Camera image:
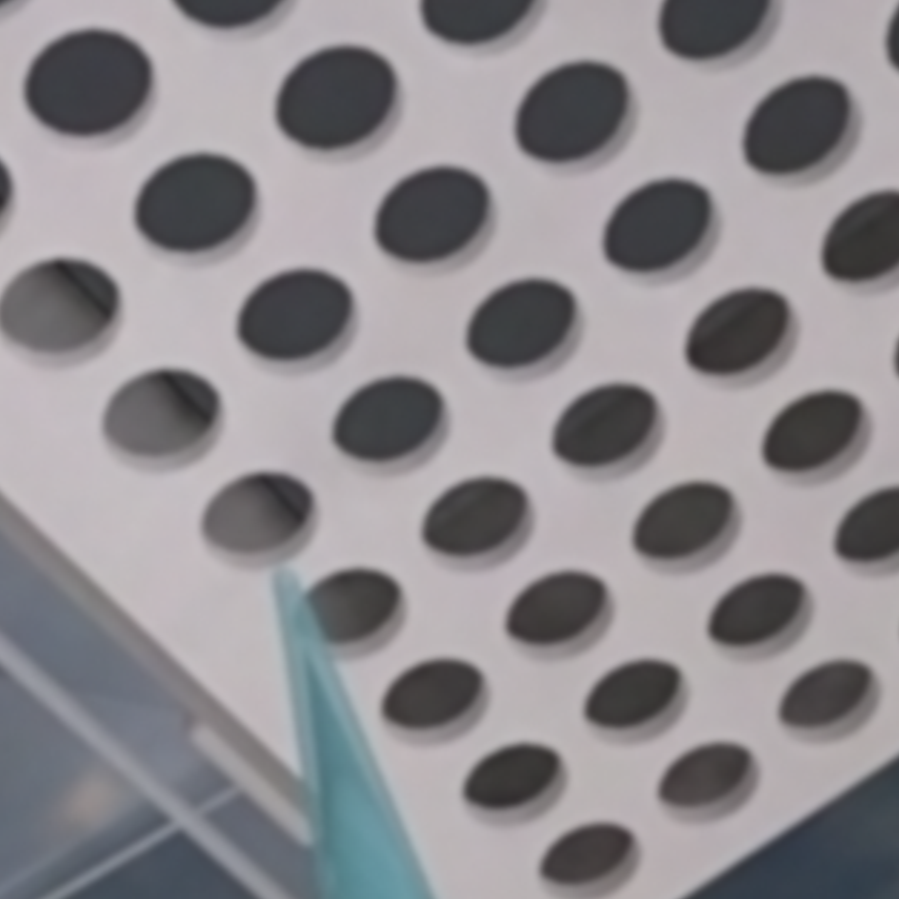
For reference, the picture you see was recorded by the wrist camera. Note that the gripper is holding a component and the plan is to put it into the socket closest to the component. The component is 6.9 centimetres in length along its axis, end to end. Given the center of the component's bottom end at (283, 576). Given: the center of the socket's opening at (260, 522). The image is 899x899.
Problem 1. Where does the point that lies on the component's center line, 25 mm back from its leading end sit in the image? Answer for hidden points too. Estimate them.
(360, 843)
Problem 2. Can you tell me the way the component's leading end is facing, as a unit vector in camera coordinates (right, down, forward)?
[-0.16, -0.51, 0.85]
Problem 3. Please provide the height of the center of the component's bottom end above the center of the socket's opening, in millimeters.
4 mm
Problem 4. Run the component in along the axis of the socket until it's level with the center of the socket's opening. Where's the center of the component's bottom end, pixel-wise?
(272, 542)
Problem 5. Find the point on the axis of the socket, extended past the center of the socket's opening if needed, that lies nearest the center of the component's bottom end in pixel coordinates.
(272, 556)
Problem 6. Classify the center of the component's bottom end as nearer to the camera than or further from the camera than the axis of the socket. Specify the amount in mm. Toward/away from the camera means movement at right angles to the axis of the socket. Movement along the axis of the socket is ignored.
Further, 2 mm
